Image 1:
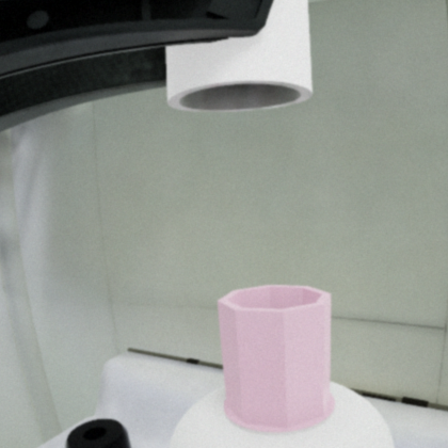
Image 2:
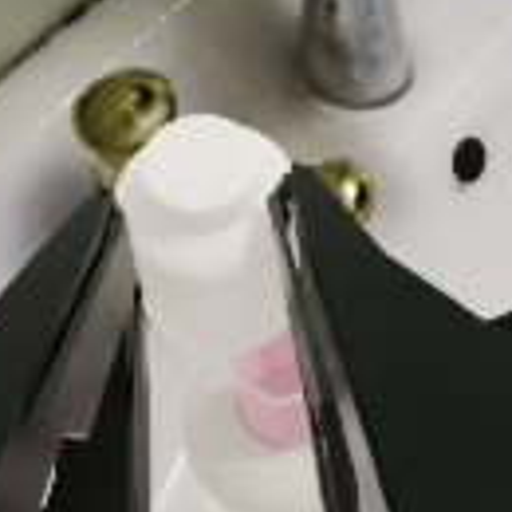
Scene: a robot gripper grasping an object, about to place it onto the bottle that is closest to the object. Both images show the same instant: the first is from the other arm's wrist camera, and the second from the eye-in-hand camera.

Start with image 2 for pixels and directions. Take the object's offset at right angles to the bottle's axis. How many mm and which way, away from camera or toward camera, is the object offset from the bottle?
2 mm toward the camera.
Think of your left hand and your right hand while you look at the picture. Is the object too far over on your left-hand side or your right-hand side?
It's too far over on the left-hand side.
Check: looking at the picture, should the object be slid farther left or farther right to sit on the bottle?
Farther right
